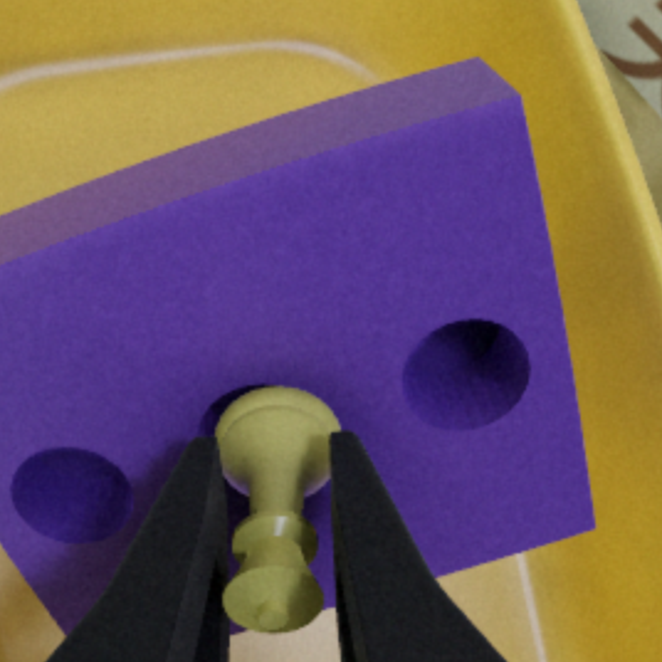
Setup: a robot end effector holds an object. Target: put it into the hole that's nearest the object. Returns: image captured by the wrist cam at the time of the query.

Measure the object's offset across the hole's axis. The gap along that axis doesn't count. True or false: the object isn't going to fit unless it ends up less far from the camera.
False
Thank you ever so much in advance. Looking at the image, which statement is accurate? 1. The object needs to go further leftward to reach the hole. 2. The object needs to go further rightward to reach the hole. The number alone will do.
1
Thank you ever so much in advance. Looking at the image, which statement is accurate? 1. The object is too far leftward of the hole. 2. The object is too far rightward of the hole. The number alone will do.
2
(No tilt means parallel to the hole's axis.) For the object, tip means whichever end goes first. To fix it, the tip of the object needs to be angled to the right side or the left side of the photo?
It needs to be angled to the left side.
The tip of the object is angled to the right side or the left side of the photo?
It is angled to the right side.
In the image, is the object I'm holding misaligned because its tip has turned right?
Yes
